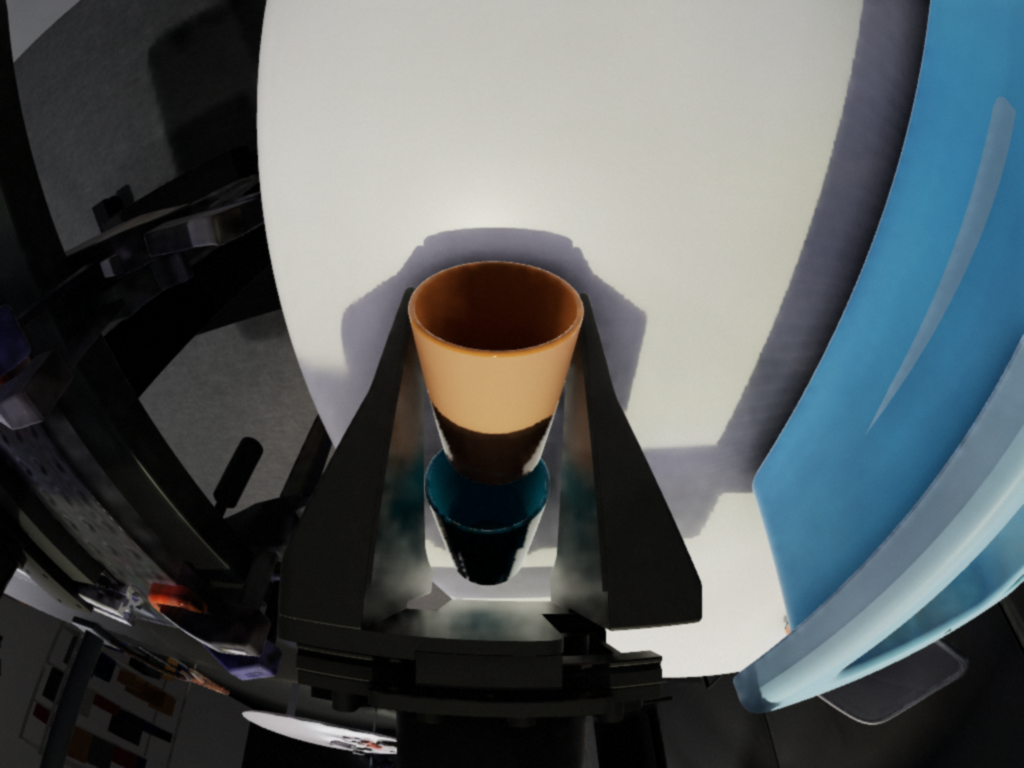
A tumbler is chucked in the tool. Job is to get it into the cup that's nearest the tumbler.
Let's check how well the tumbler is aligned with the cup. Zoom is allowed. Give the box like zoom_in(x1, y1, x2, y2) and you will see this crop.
zoom_in(320, 230, 660, 570)
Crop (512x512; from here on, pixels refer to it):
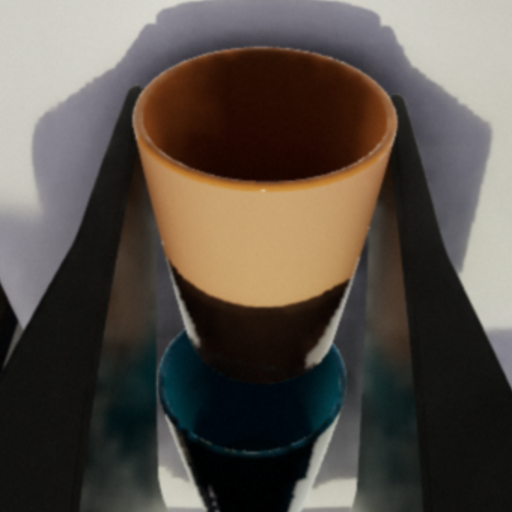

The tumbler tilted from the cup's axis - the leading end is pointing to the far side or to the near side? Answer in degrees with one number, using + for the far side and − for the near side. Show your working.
If it were straight, the tumbler would be seen about 41° from end-on
It's seen about 40° from end-on
Its back end leans 41 - 40 = 1° to the near side, so its leading end points to the far side
So: 1

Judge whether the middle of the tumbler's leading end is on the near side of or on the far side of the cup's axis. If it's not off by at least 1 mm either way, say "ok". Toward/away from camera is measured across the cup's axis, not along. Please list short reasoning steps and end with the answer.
Leading end at [261, 326], cup at [252, 375]
Gap along the axis ≈ 11.6 mm
Pushed straight in, it lands at [260, 361]
Its miss has a component of 13.8 px to the far side
Scale that way ≈ 3.63 px/mm
Offset = 13.8 / 3.63 = 3.8 mm
So: far side

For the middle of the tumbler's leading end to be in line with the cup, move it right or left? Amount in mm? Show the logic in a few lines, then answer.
Leading end at [261, 326], cup at [252, 375]
Gap along the axis ≈ 11.6 mm
Pushed straight in, it lands at [260, 361]
Its miss has a component of 8.6 px right
Scale that way ≈ 4.62 px/mm
Offset = 8.6 / 4.62 = 1.9 mm
So: 1.9 mm left
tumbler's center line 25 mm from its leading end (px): [262, 237]
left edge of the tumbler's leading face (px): [187, 325]
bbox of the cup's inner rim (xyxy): [164, 310, 340, 450]
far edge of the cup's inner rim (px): [252, 310]
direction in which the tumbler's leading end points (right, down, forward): [-0.04, 0.74, 0.67]
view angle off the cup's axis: 37°
